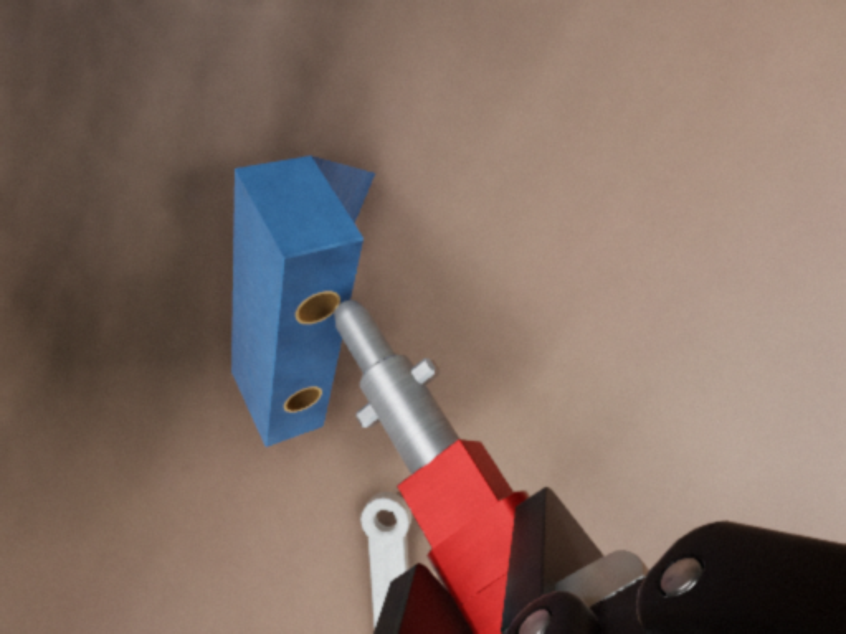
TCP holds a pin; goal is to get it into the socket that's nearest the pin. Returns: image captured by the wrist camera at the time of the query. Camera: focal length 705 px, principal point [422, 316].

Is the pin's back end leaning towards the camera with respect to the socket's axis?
No

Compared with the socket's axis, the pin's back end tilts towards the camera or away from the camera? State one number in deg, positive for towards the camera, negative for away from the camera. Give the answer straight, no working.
-4

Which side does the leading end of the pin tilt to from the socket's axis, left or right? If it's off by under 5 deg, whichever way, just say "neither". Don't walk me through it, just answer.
neither

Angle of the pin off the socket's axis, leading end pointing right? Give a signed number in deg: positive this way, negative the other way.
-1

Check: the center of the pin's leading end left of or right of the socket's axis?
Right
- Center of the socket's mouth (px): [318, 308]
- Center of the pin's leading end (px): [344, 307]
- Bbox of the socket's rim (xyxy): [298, 293, 337, 322]
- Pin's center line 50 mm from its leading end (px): [463, 502]
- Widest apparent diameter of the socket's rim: 43 px
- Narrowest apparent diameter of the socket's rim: 23 px
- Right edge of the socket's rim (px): [336, 297]
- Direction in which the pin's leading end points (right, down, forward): [-0.50, -0.76, 0.41]
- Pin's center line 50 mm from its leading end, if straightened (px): [458, 501]
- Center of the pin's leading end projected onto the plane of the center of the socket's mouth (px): [339, 297]
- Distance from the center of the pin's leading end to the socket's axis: 5.3 mm
